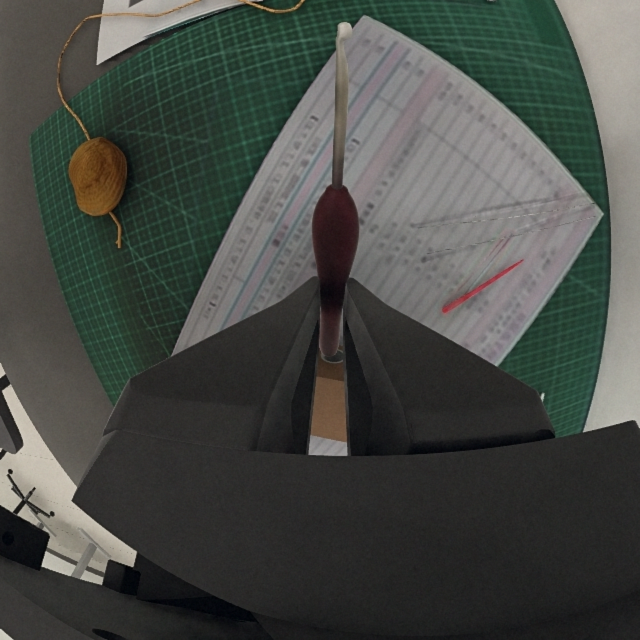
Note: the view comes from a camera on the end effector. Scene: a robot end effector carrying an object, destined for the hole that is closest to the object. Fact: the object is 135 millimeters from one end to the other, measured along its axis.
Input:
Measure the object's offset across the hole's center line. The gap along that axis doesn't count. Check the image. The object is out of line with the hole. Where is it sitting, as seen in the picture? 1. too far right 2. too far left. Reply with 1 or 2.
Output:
2
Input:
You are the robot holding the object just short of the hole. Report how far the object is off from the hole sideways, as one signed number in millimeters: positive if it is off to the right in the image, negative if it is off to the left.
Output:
-2.6 mm
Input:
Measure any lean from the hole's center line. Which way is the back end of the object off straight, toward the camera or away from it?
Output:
Toward the camera, by 26.6°.
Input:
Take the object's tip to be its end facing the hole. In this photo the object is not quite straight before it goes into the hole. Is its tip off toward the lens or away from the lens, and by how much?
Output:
Away from the lens, 26.6°
